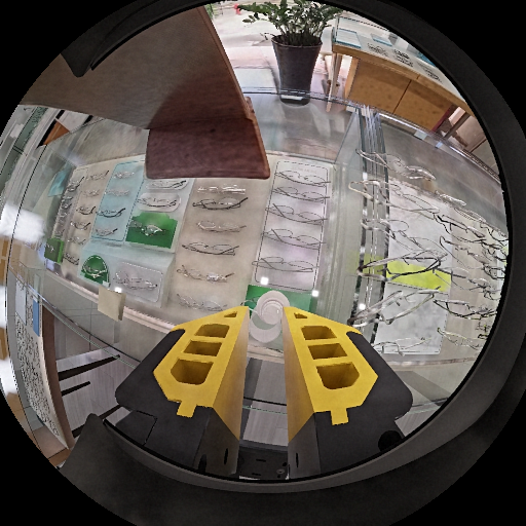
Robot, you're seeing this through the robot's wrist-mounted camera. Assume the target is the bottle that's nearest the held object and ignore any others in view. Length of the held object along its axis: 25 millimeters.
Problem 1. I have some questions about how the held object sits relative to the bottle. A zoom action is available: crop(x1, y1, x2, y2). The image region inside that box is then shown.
crop(220, 280, 330, 390)
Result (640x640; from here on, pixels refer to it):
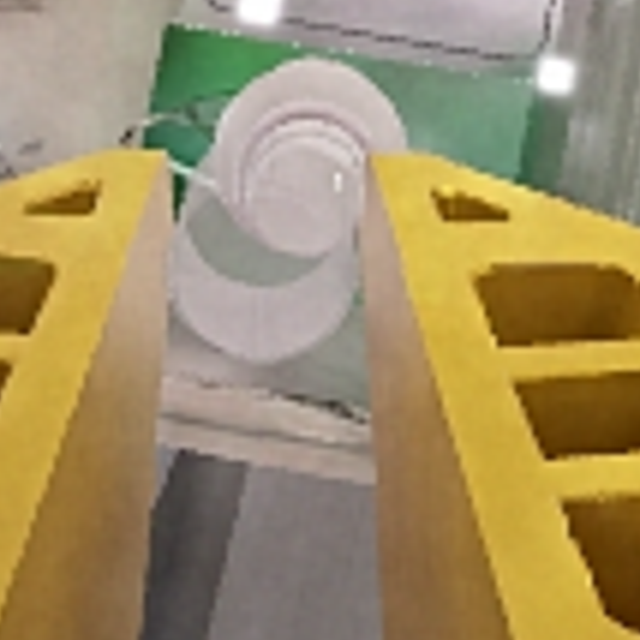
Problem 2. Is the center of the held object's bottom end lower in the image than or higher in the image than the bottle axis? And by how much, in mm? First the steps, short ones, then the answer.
Leading end at [263, 210], bottle at [305, 202]
Gap along the axis ≈ 7.4 mm
Pushed straight on, it lands at [268, 201]
Its miss has a component of 0.8 px toward the top of the picture
Scale that way ≈ 9.12 px/mm
Offset = 0.8 / 9.12 = 0.1 mm
Answer: 0.1 mm higher
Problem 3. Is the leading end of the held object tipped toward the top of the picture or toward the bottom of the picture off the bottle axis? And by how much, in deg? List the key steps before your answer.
Leading end at [263, 210]
20 mm back along its center line: [261, 261]
If it were straight, that would be at [248, 241]
The difference has a component of 19.9 px toward the bottom of the picture
At about 11.48 px/mm, that's 19.9 / 11.48 = 1.7 mm
Its back end leans asin(1.7 / 20) = 5° that way, so its leading end points toward the top of the picture
Answer: 5° up
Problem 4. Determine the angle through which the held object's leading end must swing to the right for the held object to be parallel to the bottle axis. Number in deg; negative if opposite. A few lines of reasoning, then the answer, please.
Leading end at [263, 210]
20 mm back along its center line: [261, 261]
If it were straight, that would be at [248, 241]
The difference has a component of 13.1 px to the right
At about 11.79 px/mm, that's 13.1 / 11.79 = 1.1 mm
Its back end leans asin(1.1 / 20) = 3° that way, so its leading end points to the left
Answer: 3
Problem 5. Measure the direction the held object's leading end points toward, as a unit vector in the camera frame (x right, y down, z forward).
[0.02, 0.04, 1.00]
